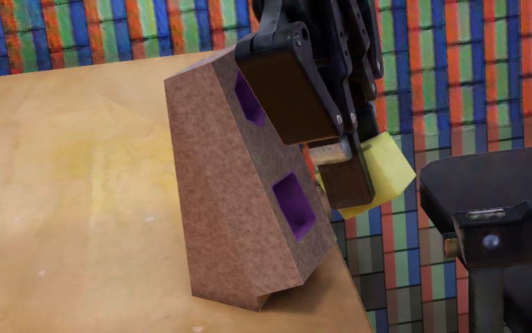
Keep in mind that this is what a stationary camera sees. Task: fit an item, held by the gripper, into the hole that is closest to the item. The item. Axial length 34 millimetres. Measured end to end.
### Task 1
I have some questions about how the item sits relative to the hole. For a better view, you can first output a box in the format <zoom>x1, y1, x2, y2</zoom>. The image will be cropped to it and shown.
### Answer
<zoom>250, 60, 480, 290</zoom>
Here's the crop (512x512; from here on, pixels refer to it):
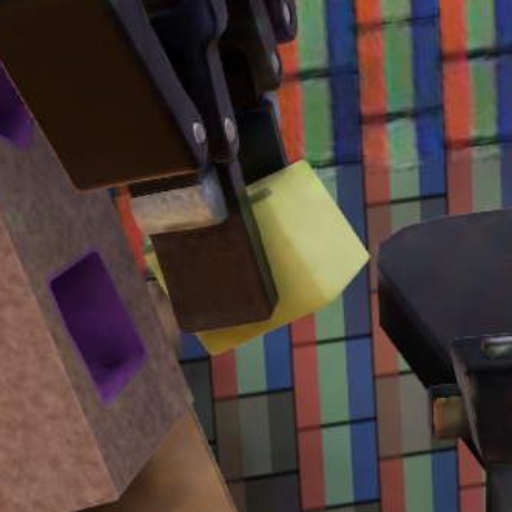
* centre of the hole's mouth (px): [98, 320]
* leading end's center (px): [193, 283]
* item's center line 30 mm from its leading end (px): [305, 231]
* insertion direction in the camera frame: [-0.86, 0.28, 0.44]
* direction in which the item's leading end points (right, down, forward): [-0.79, 0.39, 0.48]
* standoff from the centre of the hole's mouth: 25 mm
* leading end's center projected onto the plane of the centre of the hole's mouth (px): [96, 312]

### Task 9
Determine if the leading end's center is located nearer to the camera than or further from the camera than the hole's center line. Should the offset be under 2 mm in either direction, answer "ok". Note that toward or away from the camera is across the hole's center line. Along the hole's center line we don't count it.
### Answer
ok

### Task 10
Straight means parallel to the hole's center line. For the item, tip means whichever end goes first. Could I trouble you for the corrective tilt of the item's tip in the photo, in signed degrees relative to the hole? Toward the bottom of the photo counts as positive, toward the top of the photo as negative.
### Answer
-7.4°

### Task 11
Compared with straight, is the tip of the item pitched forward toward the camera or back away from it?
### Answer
The tip is pitched back away from the camera.

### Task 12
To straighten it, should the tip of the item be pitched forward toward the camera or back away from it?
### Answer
The tip should be pitched forward toward the camera.
